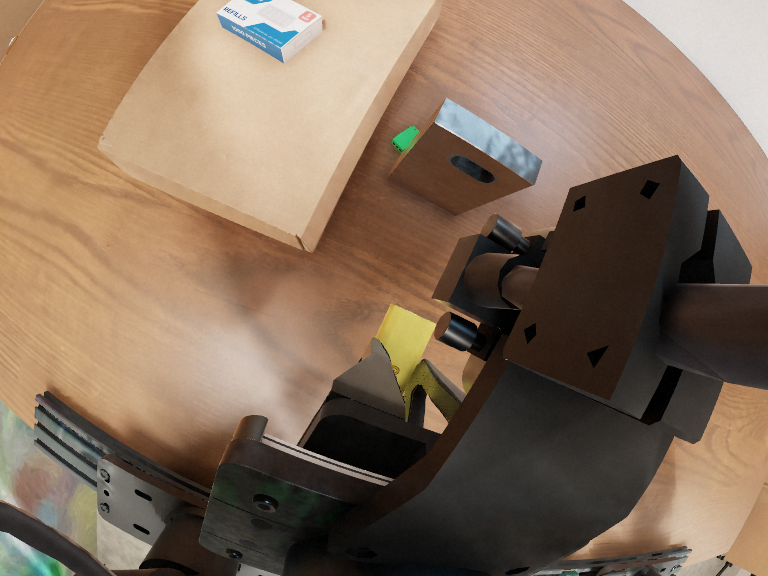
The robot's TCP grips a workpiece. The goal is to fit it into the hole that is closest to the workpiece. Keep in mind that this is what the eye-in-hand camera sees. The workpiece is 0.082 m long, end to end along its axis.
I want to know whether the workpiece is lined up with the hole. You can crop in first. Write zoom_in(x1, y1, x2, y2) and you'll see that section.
zoom_in(280, 40, 630, 390)
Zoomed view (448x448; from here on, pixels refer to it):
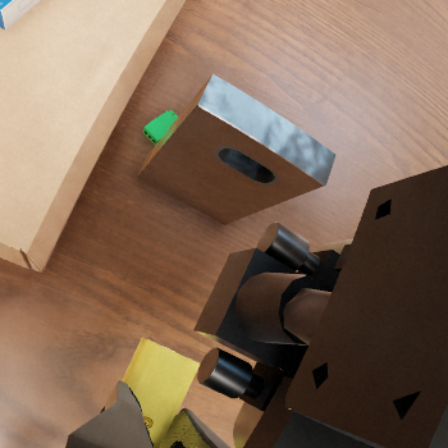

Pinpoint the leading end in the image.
[171, 350]

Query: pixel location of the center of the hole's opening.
[246, 166]

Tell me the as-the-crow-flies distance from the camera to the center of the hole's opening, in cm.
20.0 cm

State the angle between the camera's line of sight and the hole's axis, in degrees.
63 degrees

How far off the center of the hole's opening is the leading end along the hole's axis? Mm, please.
85.7 mm

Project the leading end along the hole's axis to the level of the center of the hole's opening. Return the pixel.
[254, 160]

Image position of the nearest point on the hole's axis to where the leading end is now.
[166, 348]

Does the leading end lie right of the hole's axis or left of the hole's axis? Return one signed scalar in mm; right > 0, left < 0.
1.9

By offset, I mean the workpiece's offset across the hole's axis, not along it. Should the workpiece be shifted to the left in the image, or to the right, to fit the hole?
It should be shifted to the left.

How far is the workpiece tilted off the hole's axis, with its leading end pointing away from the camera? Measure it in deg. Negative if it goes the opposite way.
-1

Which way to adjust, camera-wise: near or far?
Far.

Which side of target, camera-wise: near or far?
Near.
